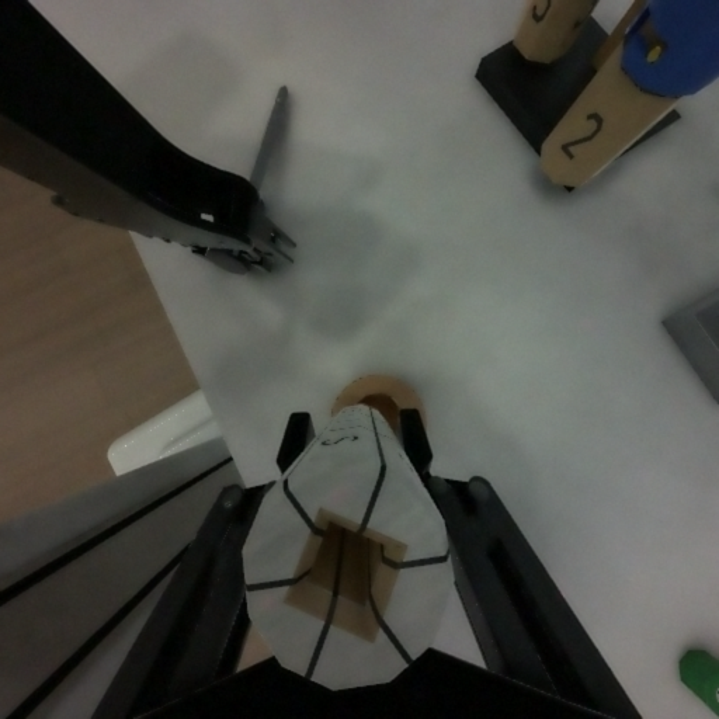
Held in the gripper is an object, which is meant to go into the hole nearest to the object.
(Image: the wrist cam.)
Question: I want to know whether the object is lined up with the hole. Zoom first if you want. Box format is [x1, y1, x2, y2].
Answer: [220, 380, 490, 650]
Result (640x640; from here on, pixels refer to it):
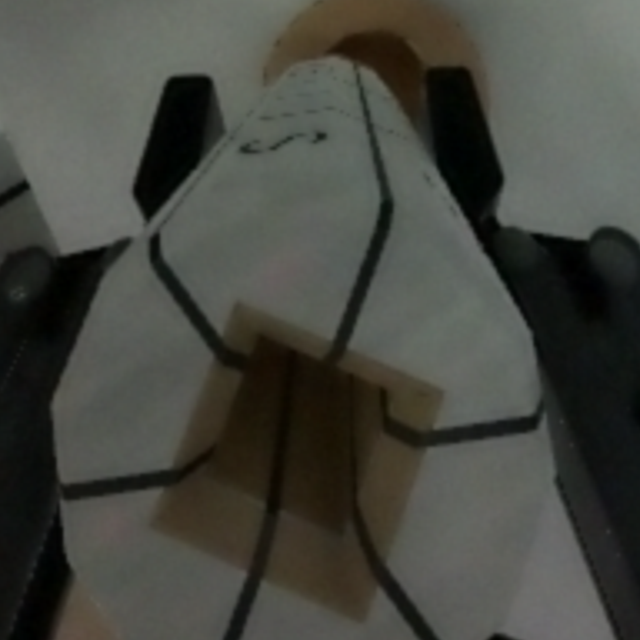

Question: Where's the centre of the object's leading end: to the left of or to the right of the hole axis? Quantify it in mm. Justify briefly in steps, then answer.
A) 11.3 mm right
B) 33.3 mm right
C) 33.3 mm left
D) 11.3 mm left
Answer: Leading end at (328, 125), hole at (375, 100)
Gap along the axis ≈ 14.5 mm
Pushed straight in, it lands at (328, 111)
Its miss has a component of 46.6 px to the left
Scale that way ≈ 4.14 px/mm
Offset = 46.6 / 4.14 = 11.3 mm
=> D

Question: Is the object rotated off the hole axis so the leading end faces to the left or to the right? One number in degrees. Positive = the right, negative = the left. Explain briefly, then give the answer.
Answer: Leading end at (328, 125)
50 mm back along its center line: (319, 220)
If it were straight, that would be at (327, 219)
The difference has a component of 7.6 px to the left
At about 8.23 px/mm, that's 7.6 / 8.23 = 0.9 mm
Its back end leans asin(0.9 / 50) = 1° that way, so its leading end points to the right
=> 1

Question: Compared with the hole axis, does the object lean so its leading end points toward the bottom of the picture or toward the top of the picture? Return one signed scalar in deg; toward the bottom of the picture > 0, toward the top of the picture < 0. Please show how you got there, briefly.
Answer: Leading end at (328, 125)
50 mm back along its center line: (319, 220)
If it were straight, that would be at (327, 219)
The difference has a component of 0.8 px toward the bottom of the picture
At about 8.59 px/mm, that's 0.8 / 8.59 = 0.1 mm
Its back end leans asin(0.1 / 50) = 0° that way
=> 0
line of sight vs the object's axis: 13°
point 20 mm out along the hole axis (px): (383, 118)
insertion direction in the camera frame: [0.00, 0.10, 1.00]
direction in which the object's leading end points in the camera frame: [0.02, 0.09, 1.00]
